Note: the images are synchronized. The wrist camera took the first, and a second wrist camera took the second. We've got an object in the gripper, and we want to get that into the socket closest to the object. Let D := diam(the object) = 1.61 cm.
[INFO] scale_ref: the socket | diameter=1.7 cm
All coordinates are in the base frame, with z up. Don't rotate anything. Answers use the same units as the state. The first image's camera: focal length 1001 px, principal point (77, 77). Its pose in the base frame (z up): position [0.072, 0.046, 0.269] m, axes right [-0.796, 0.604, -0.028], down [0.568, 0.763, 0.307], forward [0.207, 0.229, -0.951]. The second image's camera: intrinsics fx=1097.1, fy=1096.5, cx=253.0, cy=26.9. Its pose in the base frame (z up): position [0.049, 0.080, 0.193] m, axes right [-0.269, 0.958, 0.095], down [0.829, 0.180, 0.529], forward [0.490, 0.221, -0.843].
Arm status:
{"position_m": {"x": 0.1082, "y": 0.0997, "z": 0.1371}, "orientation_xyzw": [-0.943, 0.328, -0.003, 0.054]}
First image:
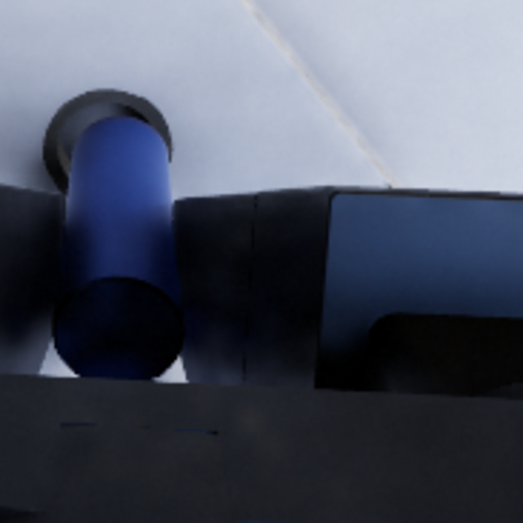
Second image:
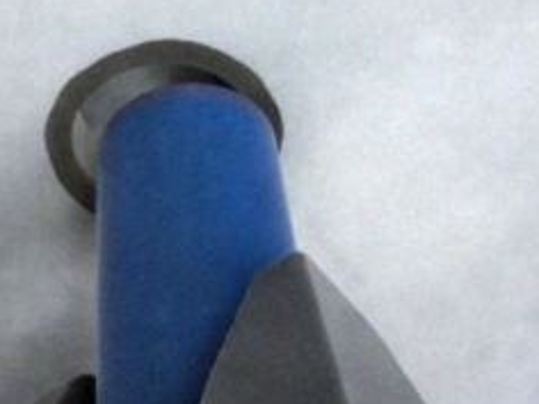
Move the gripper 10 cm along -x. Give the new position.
{"x": 0.0082, "y": 0.0997, "z": 0.1371}

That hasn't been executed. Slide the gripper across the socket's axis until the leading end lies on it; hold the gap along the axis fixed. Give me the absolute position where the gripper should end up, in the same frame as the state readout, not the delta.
{"x": 0.1095, "y": 0.0980, "z": 0.1371}
